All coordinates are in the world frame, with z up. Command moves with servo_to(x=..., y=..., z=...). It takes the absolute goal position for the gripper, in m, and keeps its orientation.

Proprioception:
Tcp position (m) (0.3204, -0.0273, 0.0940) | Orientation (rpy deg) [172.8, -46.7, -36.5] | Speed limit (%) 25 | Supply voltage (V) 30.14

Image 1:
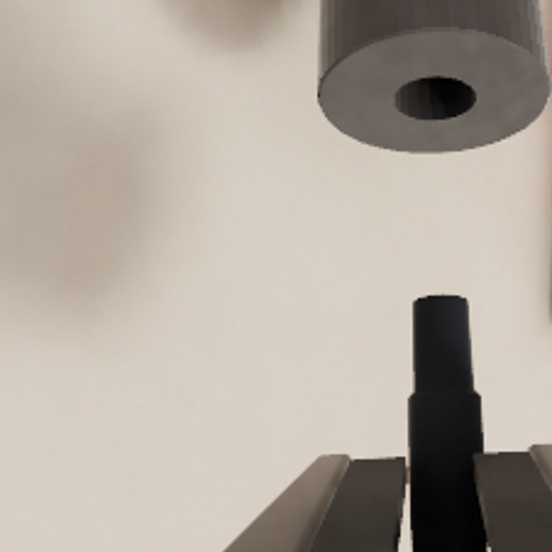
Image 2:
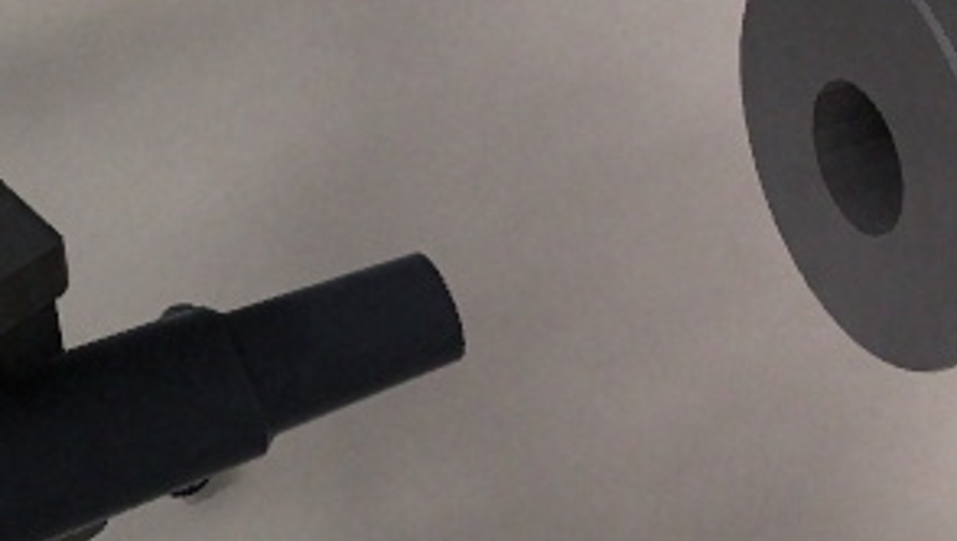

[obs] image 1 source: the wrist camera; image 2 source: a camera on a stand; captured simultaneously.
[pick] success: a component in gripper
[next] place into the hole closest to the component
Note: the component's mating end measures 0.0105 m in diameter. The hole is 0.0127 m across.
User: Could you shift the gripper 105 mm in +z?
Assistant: servo_to(x=0.3204, y=-0.0273, z=0.1990)
